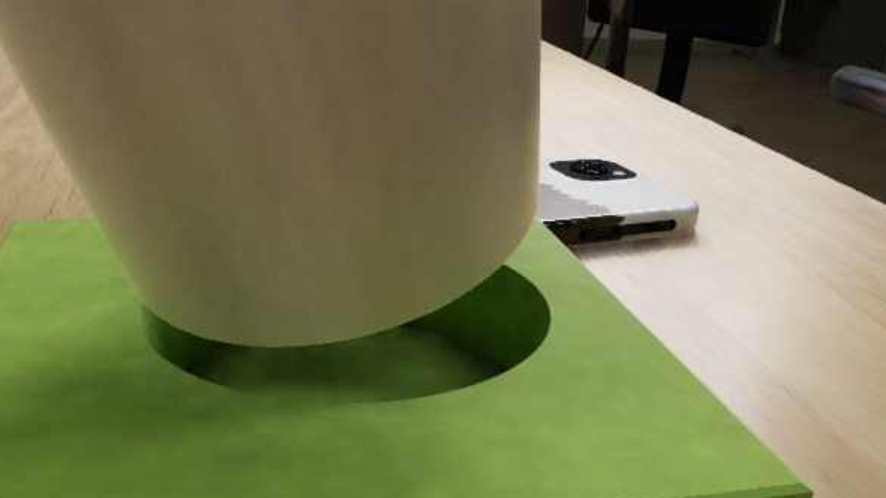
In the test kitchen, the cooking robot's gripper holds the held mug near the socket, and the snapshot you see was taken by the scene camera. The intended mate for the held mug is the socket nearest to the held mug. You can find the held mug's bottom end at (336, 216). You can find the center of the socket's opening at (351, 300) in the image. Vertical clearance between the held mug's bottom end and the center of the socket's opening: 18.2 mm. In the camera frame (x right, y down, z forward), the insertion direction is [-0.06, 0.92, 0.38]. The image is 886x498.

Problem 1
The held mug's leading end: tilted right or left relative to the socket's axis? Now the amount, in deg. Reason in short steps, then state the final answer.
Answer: Leading end at (336, 216)
30 mm back along its center line: (294, 48)
If it were straight, that would be at (338, 34)
The difference has a component of 41.9 px left
At about 6.65 px/mm, that's 41.9 / 6.65 = 6.3 mm
Its rear end leans asin(6.3 / 30) = 12° that way, so its leading end points right
=> 12° right
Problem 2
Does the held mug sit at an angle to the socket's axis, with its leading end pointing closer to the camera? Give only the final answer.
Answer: No
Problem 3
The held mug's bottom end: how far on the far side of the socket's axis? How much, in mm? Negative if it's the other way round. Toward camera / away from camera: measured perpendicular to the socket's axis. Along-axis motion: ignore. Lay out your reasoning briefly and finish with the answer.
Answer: Leading end at (336, 216), socket at (351, 300)
Gap along the axis ≈ 18.2 mm
Pushed straight in, it lands at (335, 313)
Its miss has a component of 13.5 px closer to the camera
Scale that way ≈ 2.33 px/mm
Offset = 13.5 / 2.33 = 5.8 mm
=> -5.8
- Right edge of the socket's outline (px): (546, 301)
